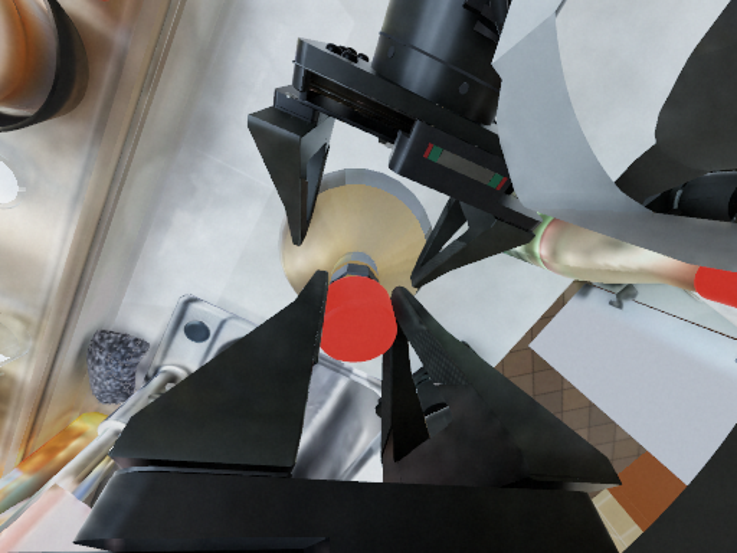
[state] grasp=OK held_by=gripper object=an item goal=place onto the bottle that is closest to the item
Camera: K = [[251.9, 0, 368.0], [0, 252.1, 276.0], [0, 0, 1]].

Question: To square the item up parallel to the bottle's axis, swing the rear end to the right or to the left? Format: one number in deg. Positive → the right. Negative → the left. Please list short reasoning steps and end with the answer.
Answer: Leading end at [354, 304]
20 mm back along its center line: [356, 336]
If it were straight, that would be at [353, 326]
The difference has a component of 3.2 px to the right
At about 2.65 px/mm, that's 3.2 / 2.65 = 1.2 mm
Its rear end leans asin(1.2 / 20) = 3° that way, so its leading end points to the left
So: -3
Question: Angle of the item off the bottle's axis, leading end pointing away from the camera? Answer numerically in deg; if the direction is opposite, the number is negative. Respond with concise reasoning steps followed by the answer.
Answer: If it were straight, the item would be seen about 24° from end-on
It's seen about 38° from end-on
Its rear end leans 38 - 24 = 14° further from the camera, so its leading end points nearer to the camera
So: -14
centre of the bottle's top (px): [353, 297]
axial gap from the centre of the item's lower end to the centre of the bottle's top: 7.7 mm
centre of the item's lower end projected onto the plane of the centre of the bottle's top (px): [355, 297]
